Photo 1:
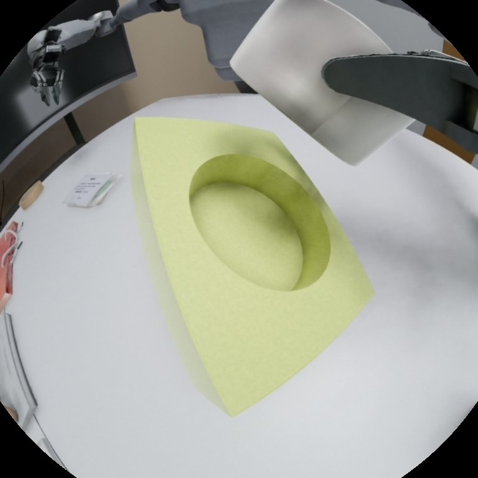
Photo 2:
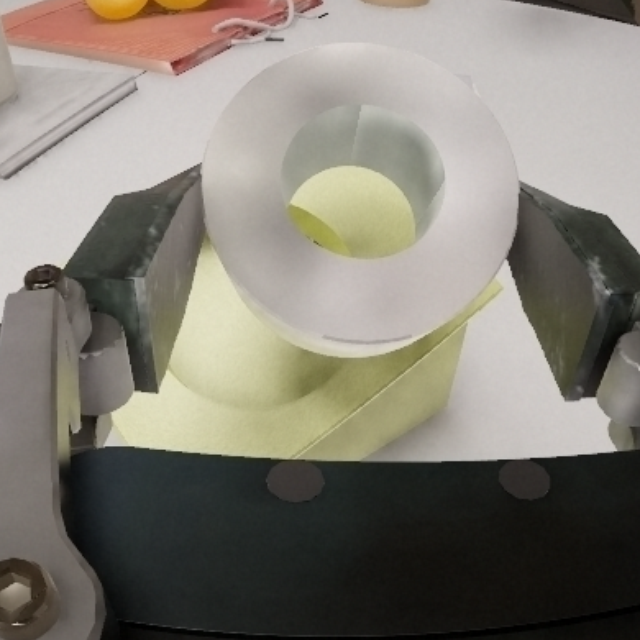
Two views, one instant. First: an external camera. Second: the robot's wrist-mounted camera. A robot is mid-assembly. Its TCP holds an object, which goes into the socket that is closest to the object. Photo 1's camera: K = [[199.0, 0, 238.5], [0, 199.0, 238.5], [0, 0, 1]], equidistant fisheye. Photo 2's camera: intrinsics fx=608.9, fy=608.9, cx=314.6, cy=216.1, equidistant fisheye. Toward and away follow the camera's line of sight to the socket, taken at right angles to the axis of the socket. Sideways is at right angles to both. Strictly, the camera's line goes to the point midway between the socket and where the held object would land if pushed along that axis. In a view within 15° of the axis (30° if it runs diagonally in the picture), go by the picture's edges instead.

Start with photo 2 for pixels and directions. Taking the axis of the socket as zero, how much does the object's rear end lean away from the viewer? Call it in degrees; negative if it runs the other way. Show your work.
Leading end at (350, 227)
30 mm back along its center line: (362, 182)
If it were straight, that would be at (363, 168)
The difference has a component of 13.8 px toward the viewer
At about 4.54 px/mm, that's 13.8 / 4.54 = 3.0 mm
Its rear end leans asin(3.0 / 30) = 6° that way, so its leading end points away from the viewer
=> -6
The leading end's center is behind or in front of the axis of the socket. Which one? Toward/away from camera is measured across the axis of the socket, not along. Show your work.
Photo 2: leading end at (350, 227), socket at (252, 298)
Photo 1: leading end at (301, 105), socket at (271, 209)
Let g be the gap along the axis, d the offset away from photo 2's camera, and s the offset to the right in photo 2
s ≈ 25.2 mm
In photo 2 it looks 11.6 mm out along the axis: 0.28 g + 0.93 d - 0.25 s = 11.6
In photo 1 it looks 39.0 mm out along the axis: 0.79 g - 0.24 d + 0.57 s = 39.0
Solving: g = 33.9 mm, d = 9.0 mm
=> Behind
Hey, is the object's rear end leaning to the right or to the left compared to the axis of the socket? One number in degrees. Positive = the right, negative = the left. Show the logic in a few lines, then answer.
Leading end at (350, 227)
30 mm back along its center line: (362, 182)
If it were straight, that would be at (363, 168)
The difference has a component of 1.6 px to the left
At about 5.08 px/mm, that's 1.6 / 5.08 = 0.3 mm
Its rear end leans asin(0.3 / 30) = 1° that way, so its leading end points to the right
=> -1
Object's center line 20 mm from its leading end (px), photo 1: (334, 70)
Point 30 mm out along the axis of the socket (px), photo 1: (322, 153)
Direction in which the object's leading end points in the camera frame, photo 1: [-0.50, 0.43, 0.75]
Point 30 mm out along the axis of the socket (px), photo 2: (244, 264)
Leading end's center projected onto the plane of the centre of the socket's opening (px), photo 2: (339, 271)
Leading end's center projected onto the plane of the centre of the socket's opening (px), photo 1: (259, 164)
